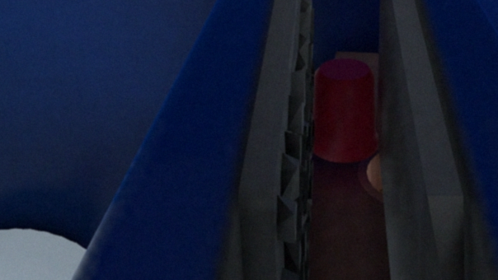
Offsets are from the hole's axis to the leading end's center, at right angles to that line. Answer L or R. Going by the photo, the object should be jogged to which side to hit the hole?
R

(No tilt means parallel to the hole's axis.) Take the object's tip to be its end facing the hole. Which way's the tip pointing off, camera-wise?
Toward the camera.

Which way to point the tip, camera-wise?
Away from the camera.
